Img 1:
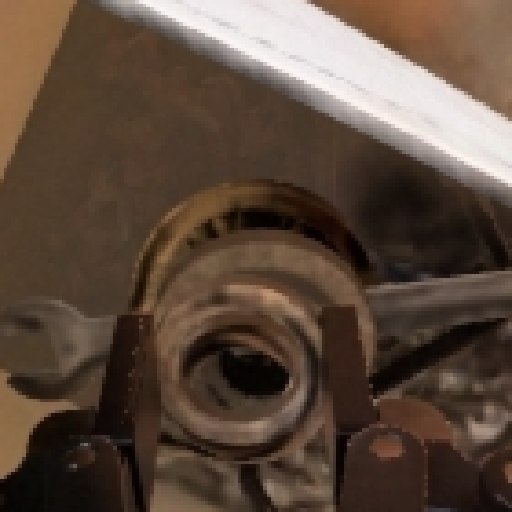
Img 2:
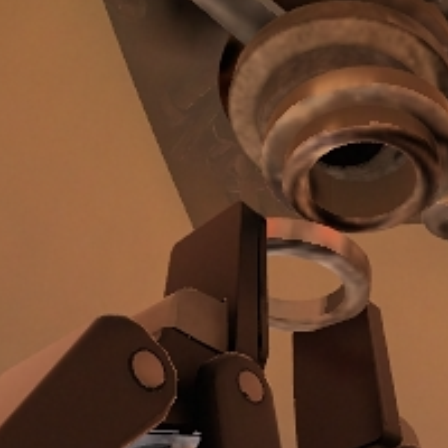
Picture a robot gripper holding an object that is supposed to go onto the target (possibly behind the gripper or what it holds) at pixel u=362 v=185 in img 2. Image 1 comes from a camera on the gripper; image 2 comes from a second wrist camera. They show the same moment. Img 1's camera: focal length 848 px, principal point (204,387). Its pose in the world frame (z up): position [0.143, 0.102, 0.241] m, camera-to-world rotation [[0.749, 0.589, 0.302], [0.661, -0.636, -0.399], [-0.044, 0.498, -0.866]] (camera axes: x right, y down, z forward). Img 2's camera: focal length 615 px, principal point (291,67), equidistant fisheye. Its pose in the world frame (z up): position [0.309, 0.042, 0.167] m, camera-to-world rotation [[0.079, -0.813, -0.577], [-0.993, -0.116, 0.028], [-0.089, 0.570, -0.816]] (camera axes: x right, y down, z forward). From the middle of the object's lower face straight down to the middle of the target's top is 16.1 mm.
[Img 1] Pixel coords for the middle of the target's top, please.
(240,397)

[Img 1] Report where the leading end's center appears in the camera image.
(240,356)

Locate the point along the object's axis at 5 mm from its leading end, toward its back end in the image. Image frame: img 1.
(239,368)

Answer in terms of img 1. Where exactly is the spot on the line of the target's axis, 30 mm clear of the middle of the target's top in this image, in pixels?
(238,472)

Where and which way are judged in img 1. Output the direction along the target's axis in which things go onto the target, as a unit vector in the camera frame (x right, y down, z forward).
[0.04, -0.50, 0.87]

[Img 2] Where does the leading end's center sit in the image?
(289,270)

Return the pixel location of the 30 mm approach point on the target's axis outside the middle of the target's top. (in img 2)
(361,296)

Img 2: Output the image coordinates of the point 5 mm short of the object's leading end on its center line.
(286,288)

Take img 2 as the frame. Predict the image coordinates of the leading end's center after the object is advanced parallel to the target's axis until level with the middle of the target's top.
(295,216)

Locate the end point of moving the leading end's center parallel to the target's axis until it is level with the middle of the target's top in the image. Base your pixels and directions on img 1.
(240,323)

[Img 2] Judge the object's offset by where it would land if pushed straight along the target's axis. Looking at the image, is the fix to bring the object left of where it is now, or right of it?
The fix is to bring it right.

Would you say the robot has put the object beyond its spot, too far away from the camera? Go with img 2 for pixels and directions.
Yes

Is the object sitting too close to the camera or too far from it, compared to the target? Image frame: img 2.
Too far

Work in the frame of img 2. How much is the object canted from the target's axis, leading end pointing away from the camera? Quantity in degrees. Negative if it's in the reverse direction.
-1

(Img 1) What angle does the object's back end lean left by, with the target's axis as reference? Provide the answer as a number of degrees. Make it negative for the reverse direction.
0

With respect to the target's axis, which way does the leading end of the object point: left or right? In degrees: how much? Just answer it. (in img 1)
0°
